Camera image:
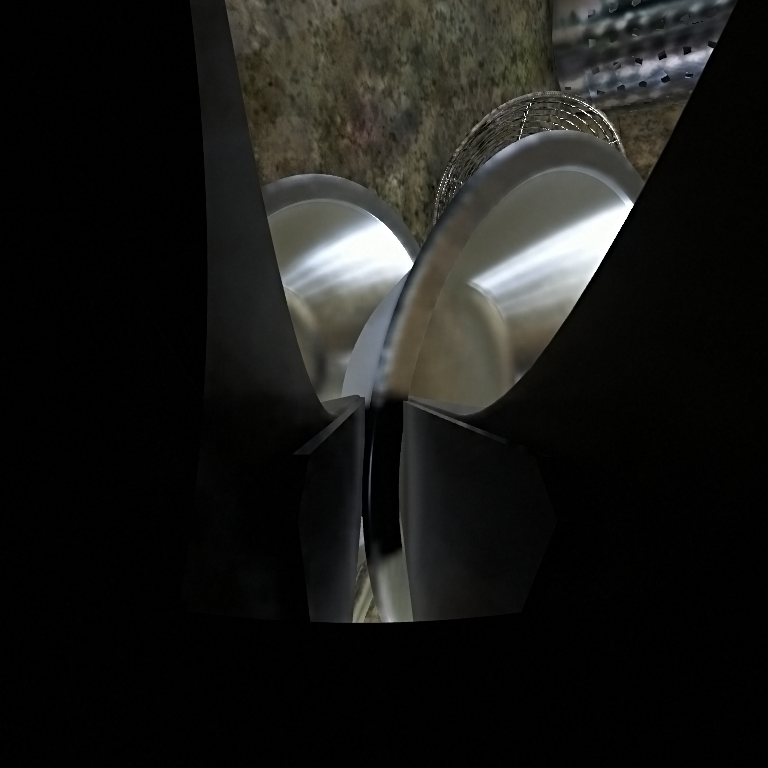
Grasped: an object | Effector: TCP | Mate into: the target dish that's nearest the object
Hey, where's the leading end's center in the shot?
(430, 400)
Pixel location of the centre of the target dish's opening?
(342, 387)
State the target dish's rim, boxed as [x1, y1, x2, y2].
[185, 198, 437, 570]
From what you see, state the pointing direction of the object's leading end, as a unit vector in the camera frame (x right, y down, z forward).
[-0.70, -0.13, 0.70]
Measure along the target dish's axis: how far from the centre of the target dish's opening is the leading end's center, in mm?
37 mm
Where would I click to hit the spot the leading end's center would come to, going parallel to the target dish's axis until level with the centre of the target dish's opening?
(340, 389)
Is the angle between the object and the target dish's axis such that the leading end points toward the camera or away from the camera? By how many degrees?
9° away
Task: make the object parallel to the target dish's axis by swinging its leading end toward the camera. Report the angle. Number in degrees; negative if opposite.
9
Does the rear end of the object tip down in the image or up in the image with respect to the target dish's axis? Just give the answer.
down
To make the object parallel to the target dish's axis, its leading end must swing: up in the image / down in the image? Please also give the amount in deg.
3° down
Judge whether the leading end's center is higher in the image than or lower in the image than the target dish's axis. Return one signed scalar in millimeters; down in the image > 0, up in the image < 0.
1
